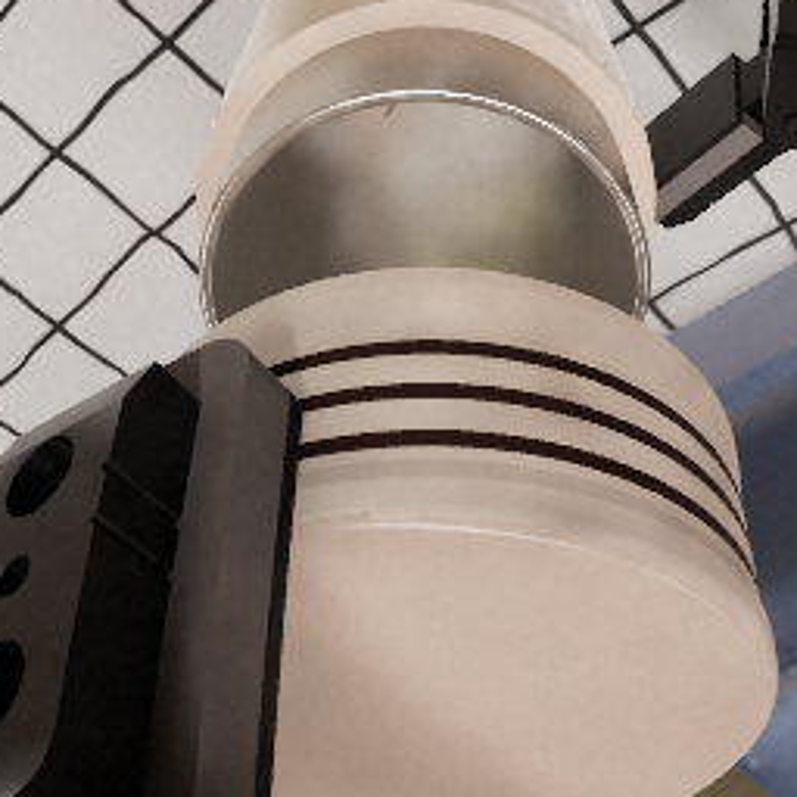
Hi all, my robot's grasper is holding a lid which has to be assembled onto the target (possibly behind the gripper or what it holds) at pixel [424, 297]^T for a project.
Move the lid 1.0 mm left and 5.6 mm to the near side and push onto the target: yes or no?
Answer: No. Tilt the lid's tail end 7° to the near side, pivoting on its leading end. Then make that move, and slide it straight on.
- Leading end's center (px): (432, 503)
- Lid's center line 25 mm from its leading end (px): (431, 718)
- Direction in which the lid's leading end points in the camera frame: [-0.02, -0.84, 0.54]
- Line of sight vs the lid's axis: 51°
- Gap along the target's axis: 30.3 mm
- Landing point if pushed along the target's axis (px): (432, 334)
